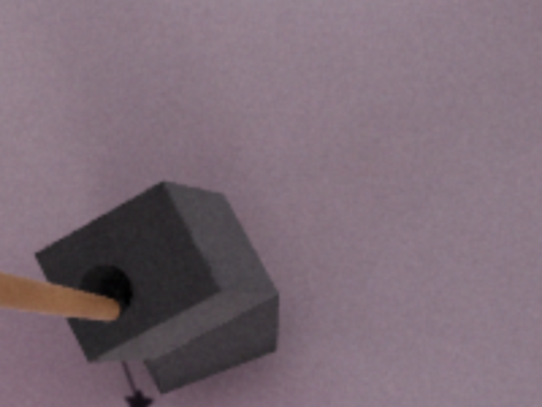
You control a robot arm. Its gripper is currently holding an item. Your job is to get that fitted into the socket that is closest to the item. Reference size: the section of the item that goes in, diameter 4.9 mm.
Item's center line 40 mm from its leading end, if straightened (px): (30, 308)
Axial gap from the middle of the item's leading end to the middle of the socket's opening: 13.0 mm
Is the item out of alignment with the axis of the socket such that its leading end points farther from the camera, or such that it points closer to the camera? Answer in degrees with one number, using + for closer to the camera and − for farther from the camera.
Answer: 1.3
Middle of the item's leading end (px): (111, 310)
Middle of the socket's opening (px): (105, 292)
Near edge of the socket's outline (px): (132, 292)
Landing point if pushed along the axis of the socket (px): (134, 310)
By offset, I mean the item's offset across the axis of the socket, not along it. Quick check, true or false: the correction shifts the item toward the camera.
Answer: False
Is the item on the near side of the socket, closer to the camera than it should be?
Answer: Yes
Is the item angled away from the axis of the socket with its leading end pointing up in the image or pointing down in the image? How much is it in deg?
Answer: Down, 3.2°
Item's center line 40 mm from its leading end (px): (25, 294)
